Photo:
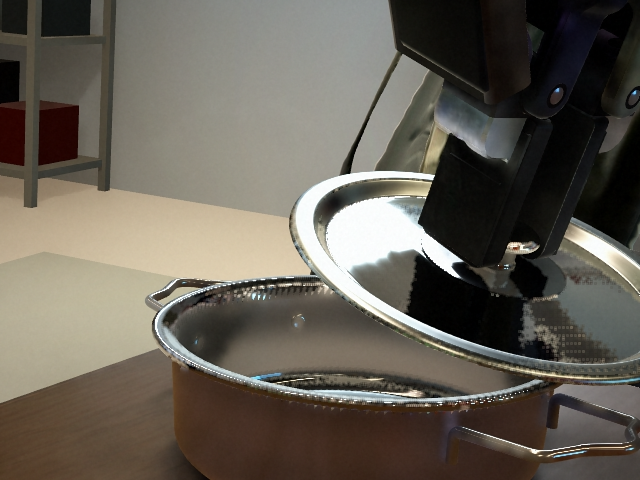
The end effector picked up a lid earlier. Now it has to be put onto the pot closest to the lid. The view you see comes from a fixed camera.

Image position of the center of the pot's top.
(365, 329)

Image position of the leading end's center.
(488, 274)

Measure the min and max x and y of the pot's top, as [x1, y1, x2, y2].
[151, 275, 579, 404]

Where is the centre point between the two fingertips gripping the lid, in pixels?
(484, 240)

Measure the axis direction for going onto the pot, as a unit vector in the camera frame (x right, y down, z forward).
[-0.06, 0.97, 0.22]

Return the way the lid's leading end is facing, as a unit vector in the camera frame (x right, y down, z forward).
[-0.24, 0.88, 0.42]

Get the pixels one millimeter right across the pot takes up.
4.3

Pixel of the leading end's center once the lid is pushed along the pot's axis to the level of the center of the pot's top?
(483, 324)

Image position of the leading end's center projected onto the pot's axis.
(369, 277)

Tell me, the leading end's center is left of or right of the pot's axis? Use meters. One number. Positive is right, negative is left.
+0.0279

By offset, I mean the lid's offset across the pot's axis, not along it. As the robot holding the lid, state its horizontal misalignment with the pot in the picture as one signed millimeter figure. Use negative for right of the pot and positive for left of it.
-27.9 mm

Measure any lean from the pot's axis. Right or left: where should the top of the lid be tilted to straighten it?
left

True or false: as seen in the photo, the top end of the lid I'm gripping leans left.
False

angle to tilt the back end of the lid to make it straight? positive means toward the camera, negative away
-11°

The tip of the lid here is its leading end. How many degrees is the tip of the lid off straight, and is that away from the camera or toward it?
11°, away from the camera

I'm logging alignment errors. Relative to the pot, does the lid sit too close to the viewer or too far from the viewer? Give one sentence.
It sits too far from the viewer.

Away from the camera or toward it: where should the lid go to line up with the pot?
Toward it
